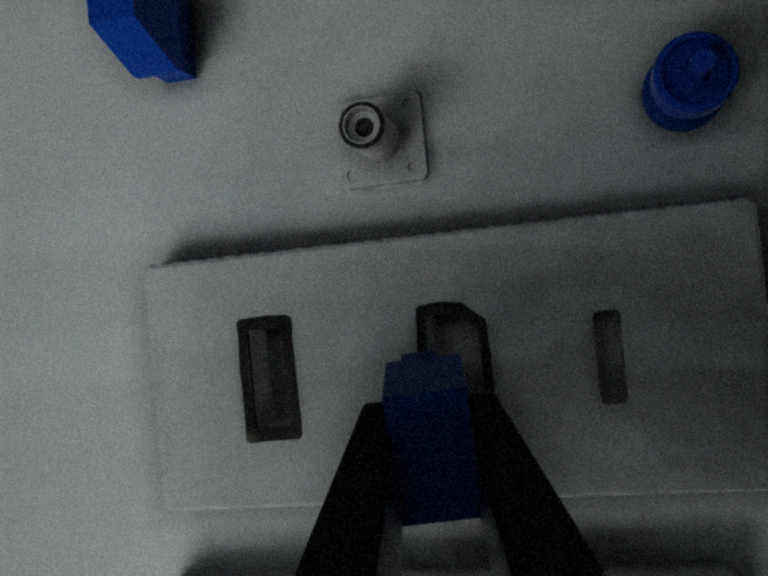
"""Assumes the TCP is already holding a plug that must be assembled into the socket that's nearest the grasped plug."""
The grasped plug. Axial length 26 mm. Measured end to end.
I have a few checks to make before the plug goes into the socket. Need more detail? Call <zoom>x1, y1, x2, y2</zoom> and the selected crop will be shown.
<zoom>330, 270, 560, 500</zoom>
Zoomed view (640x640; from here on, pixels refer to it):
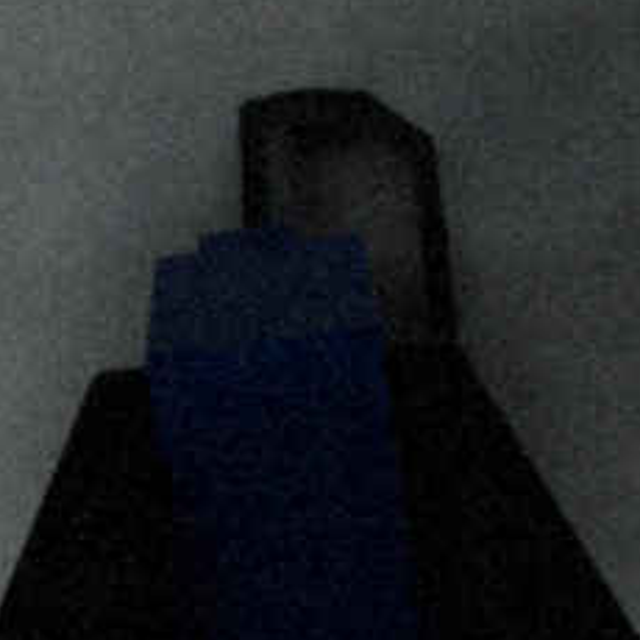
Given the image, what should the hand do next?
Swing the plug's rear end 10.4° to the left and 13.1° toward the top of the picture, pivoting on its leading end. Shift the plug 3.7 mm to the right and 5.4 mm toward the top of the picture. Then guide it straight in.
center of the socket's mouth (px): [343, 258]
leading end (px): [278, 346]
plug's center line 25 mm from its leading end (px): [288, 517]
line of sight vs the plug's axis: 21.3°
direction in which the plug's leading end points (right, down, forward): [0.04, -0.23, 0.97]
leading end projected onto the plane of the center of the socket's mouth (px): [289, 337]
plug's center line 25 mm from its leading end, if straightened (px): [202, 411]
